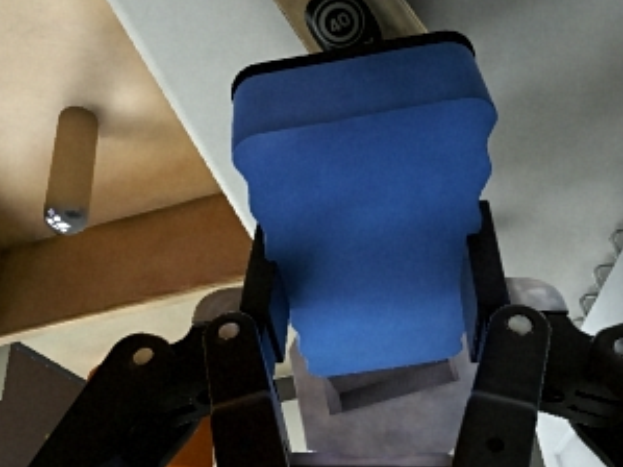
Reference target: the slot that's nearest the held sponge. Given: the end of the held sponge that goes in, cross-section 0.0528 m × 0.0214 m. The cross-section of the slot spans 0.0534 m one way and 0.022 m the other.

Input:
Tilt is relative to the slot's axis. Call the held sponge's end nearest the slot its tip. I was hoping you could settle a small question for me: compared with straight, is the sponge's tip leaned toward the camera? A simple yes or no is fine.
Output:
Yes

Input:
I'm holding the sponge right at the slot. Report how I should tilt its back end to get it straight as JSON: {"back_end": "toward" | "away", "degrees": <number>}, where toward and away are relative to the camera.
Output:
{"back_end": "toward", "degrees": 3}

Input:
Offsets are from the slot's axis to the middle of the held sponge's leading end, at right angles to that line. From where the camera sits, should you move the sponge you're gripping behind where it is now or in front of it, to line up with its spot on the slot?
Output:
Behind

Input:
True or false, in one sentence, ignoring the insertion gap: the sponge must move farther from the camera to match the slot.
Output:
True, it must move farther from the camera.

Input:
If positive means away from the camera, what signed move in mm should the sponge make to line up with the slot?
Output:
+2.5 mm

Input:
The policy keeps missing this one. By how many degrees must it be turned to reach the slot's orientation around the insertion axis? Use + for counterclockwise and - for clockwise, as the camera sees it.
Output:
5°

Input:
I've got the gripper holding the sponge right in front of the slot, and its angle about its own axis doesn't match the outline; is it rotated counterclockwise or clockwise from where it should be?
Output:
It's rotated 5° clockwise from where it should be.

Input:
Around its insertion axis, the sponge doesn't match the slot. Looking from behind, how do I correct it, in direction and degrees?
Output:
Counter-clockwise by 5°

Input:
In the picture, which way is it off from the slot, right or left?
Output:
right

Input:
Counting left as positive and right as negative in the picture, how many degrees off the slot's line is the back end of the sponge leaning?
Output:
-8°

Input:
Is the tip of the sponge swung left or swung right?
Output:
It's swung left.

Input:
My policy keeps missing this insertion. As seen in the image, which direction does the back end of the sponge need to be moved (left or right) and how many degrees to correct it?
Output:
Left, 8 degrees
